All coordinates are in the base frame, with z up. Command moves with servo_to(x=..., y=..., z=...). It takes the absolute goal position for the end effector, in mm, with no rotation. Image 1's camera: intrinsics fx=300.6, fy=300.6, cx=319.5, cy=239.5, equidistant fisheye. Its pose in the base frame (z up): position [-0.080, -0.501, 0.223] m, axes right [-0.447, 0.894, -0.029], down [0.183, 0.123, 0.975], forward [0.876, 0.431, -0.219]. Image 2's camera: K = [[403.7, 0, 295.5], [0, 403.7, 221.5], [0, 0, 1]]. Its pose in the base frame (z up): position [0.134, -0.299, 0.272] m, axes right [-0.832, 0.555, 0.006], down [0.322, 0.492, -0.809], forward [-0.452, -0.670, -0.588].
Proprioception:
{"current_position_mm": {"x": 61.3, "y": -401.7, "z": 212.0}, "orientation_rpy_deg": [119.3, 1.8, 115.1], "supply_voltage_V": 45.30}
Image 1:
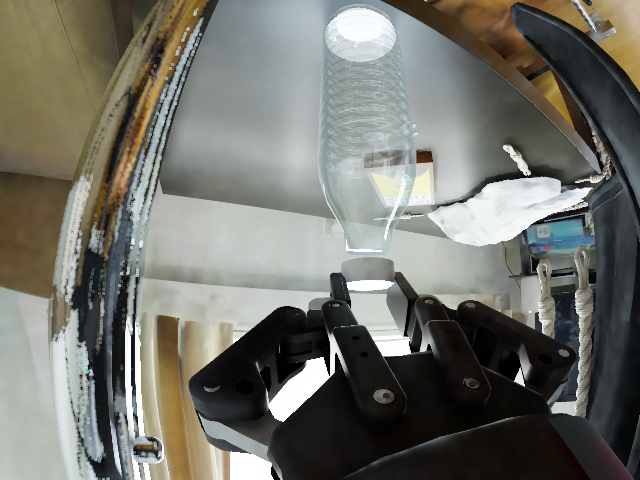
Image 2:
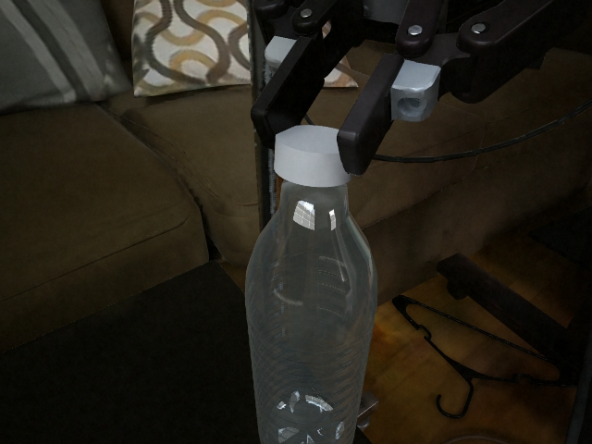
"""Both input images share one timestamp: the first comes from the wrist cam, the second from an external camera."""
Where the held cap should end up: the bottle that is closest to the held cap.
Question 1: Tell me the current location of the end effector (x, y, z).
{"x": 61.3, "y": -401.7, "z": 212.0}
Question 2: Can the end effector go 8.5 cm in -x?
servo_to(x=-23.7, y=-401.7, z=212.0)
